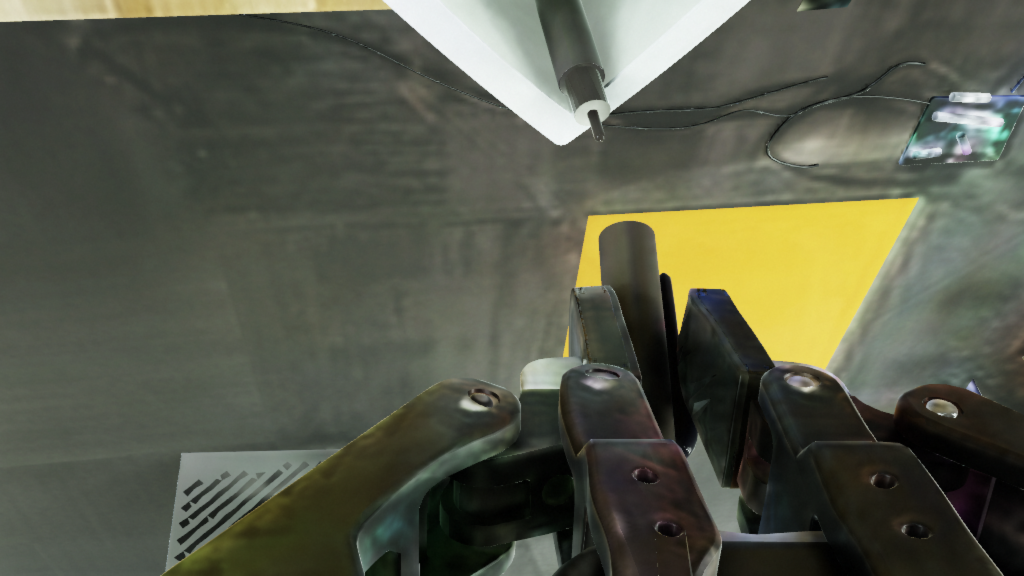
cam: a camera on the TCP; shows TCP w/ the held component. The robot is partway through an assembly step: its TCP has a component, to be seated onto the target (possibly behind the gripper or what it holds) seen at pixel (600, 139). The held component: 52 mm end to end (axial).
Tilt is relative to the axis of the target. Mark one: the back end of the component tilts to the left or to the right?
left
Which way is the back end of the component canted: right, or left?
It's canted left.
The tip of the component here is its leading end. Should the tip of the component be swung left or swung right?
It should be swung left.
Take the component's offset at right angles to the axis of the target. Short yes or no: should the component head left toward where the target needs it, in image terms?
No
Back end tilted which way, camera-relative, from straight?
Away from the camera.
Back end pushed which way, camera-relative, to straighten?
Toward the camera.
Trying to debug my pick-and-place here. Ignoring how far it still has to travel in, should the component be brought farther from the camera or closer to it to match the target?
Closer
